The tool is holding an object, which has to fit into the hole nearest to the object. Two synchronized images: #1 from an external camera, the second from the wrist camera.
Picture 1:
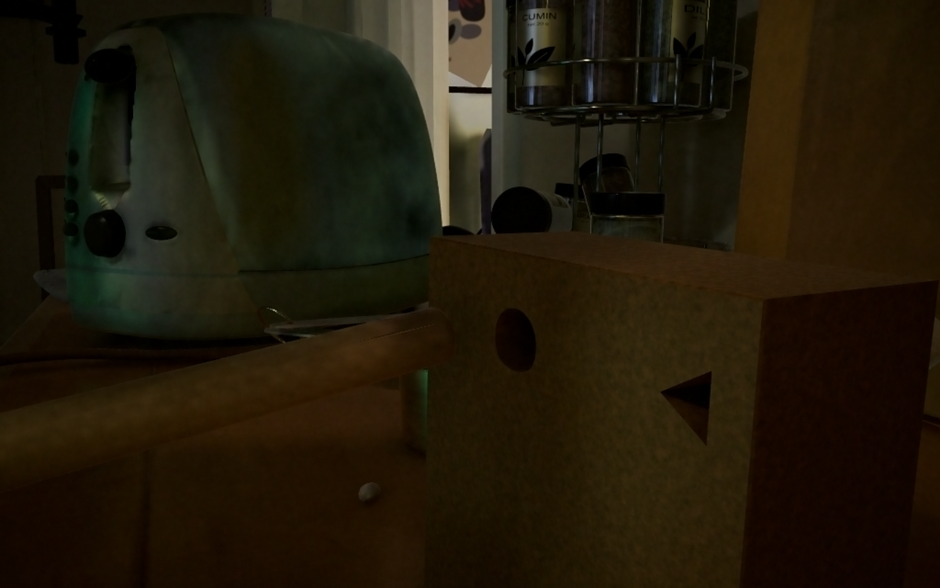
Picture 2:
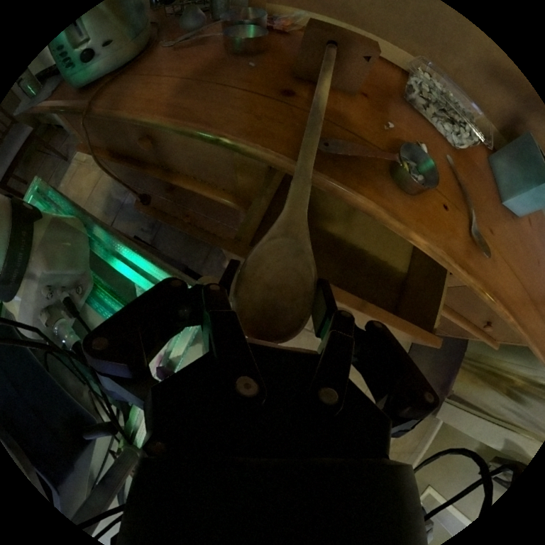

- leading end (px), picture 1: (447, 333)
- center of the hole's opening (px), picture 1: (514, 341)
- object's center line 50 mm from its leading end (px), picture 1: (168, 406)
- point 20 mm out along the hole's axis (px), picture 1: (424, 352)
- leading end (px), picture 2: (331, 46)
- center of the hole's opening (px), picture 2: (332, 44)
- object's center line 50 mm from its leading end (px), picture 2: (327, 67)
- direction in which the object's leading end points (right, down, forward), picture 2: [0.23, -0.97, 0.00]
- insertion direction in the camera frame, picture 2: [0.22, -0.97, 0.13]
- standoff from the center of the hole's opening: 15.0 mm
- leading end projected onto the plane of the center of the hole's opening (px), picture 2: (332, 42)
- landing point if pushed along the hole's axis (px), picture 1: (513, 326)

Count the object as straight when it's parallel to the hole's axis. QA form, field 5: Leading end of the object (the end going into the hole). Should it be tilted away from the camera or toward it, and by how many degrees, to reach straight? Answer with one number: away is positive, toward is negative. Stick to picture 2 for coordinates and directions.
8°

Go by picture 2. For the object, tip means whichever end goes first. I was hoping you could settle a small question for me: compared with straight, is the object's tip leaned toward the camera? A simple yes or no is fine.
Yes

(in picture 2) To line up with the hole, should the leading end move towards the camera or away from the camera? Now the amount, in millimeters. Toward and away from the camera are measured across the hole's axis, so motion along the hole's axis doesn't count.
away, 3.0 mm

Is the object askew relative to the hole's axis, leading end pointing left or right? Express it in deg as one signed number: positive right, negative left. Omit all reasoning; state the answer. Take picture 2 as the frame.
+1

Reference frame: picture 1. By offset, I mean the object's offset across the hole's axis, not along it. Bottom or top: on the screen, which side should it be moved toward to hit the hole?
bottom

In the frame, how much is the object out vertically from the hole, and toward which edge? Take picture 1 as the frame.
3.0 mm, toward the top edge
